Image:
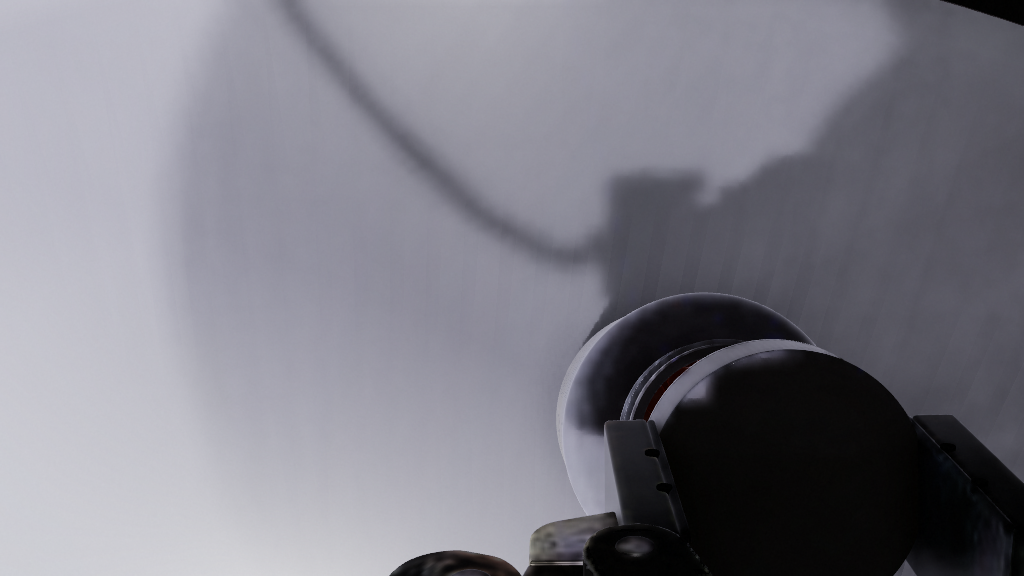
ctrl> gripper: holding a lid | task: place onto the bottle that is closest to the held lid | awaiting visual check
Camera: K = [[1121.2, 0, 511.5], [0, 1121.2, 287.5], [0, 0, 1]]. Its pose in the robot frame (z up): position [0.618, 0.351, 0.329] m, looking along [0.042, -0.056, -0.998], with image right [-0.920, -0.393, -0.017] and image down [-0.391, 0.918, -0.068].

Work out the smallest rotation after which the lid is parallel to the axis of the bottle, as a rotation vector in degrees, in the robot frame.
[6, 4, 0]
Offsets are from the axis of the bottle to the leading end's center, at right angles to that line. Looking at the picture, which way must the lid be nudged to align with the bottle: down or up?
Up
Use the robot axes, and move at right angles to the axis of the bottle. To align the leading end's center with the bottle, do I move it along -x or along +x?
+x
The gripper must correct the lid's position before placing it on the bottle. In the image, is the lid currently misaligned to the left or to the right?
To the right
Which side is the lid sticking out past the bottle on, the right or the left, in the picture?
right
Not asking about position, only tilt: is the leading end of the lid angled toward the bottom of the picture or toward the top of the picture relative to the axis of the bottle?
up
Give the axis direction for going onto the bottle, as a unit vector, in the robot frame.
[0.00, 0.00, -1.00]
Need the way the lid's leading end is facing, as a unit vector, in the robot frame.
[0.07, -0.11, -0.99]
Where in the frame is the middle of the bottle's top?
(729, 444)
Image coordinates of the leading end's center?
(769, 471)
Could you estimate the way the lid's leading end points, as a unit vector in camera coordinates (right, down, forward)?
[0.00, -0.06, 1.00]
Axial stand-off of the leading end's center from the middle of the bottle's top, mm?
Can't tell exactly from nearly end-on: probably 19 to 40 mm. A side view would settle it.
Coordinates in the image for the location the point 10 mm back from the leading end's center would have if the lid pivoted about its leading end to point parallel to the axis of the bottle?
(785, 477)
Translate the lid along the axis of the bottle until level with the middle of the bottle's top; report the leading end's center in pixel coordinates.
(738, 457)
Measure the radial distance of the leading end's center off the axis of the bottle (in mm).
3
